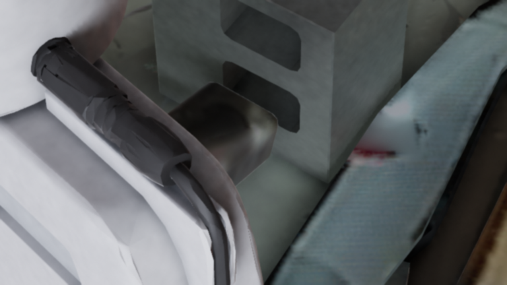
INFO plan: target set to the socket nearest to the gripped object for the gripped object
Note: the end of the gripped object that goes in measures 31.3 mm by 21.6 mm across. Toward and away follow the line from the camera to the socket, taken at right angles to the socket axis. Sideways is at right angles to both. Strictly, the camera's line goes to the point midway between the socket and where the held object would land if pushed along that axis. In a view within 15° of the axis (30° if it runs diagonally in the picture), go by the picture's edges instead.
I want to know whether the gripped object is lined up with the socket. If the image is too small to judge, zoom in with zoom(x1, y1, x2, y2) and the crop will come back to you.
zoom(160, 20, 350, 210)
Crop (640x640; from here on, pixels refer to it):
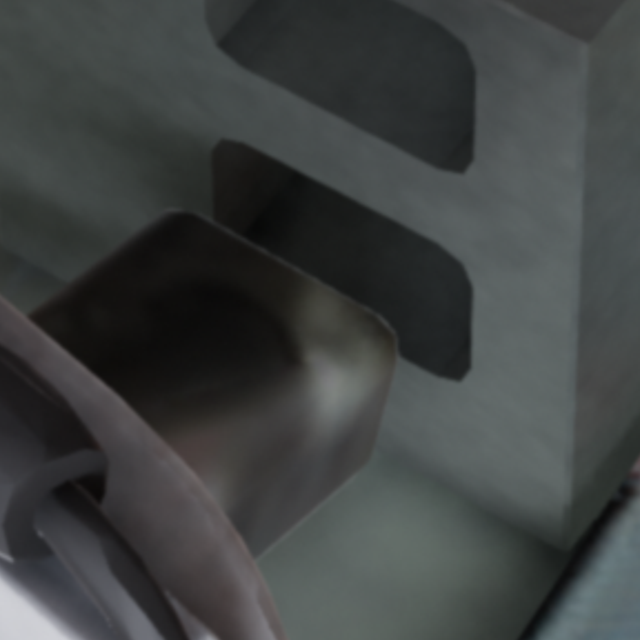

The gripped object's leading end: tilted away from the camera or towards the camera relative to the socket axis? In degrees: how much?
away, 16 degrees

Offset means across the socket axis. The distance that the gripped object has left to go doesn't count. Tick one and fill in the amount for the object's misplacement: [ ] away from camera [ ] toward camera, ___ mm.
Toward camera, 2.1 mm

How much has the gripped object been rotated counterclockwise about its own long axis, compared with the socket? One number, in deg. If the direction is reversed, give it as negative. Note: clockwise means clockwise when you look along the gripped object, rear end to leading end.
-3

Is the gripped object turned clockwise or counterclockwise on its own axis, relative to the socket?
clockwise

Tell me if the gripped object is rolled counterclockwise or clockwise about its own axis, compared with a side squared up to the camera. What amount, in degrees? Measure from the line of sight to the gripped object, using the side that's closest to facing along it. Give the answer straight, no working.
counterclockwise, 26 degrees

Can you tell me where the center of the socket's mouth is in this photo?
[341, 259]

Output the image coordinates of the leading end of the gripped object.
[273, 331]

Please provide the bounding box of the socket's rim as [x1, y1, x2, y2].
[209, 123, 473, 394]

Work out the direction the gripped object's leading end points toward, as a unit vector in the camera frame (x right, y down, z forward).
[0.53, -0.48, 0.70]

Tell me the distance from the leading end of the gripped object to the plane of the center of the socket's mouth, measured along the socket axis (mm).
12.9 mm

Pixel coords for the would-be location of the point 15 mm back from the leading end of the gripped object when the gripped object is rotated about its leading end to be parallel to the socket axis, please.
[190, 429]

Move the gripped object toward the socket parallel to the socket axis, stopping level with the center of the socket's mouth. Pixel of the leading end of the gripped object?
[343, 248]
